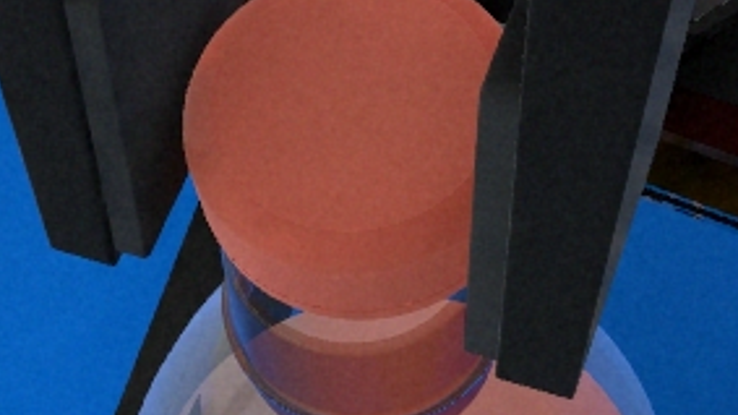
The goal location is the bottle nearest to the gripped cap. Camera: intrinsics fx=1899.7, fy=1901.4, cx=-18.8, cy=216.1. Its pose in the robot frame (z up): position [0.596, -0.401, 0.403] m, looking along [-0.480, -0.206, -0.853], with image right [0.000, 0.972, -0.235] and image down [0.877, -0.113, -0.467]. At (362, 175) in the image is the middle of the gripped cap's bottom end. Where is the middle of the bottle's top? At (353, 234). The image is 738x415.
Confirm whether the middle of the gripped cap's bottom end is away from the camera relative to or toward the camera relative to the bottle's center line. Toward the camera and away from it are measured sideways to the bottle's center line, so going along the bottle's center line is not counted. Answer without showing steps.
away
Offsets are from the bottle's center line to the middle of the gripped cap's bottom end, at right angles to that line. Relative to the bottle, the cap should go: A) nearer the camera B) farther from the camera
A
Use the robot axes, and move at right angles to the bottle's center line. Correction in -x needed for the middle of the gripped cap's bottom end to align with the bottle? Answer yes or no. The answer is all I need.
no
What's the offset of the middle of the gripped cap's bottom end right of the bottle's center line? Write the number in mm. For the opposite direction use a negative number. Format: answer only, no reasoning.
1.5
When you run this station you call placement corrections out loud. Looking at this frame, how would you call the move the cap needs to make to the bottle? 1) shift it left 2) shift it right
1
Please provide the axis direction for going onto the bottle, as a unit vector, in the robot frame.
[0.00, 0.00, -1.00]
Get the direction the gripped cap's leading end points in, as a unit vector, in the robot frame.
[-0.07, 0.01, -1.00]
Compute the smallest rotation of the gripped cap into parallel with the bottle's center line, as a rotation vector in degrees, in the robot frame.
[-1, -4, 0]
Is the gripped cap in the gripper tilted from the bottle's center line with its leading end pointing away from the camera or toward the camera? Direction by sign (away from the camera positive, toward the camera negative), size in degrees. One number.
4
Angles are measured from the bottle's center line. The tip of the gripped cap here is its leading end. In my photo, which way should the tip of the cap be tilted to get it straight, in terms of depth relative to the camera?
Toward the camera
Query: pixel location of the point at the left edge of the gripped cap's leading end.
(204, 197)
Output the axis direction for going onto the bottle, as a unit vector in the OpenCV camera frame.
[0.23, 0.47, 0.85]
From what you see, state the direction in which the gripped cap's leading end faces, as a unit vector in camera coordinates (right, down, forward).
[0.24, 0.41, 0.88]
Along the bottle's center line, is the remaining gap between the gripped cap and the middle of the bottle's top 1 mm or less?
no
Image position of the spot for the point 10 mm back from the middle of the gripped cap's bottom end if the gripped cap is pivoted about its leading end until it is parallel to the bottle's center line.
(355, 120)
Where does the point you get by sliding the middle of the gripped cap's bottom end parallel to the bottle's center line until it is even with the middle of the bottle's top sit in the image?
(365, 200)
